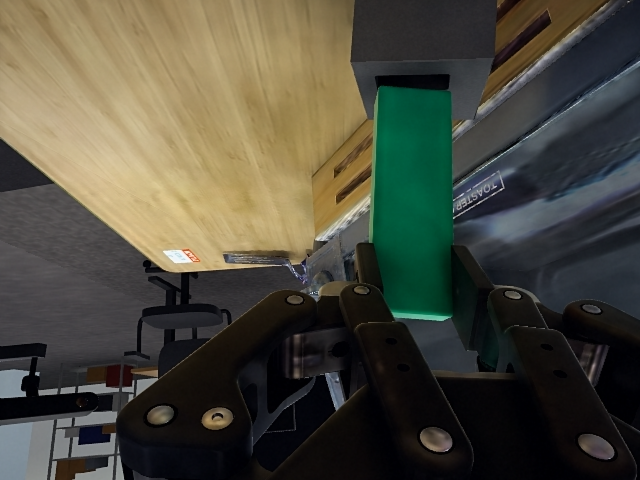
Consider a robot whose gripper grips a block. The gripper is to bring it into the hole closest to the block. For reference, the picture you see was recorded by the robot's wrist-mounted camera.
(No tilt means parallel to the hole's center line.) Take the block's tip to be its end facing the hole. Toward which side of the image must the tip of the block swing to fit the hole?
Right
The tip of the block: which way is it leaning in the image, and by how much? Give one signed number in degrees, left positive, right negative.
2°
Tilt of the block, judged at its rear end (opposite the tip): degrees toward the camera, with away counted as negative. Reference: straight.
11°
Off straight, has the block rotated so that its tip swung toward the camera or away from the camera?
Away from the camera
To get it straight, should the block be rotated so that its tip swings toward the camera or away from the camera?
Toward the camera
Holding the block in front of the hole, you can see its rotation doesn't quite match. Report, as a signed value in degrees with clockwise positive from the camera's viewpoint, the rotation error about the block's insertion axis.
+13 degrees
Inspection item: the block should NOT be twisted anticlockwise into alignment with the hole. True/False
False
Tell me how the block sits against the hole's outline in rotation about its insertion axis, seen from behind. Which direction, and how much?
Clockwise, 13 degrees
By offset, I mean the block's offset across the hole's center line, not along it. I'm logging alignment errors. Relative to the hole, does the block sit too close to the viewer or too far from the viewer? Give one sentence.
It sits too close to the viewer.
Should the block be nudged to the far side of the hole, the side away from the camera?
Yes
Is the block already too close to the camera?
Yes
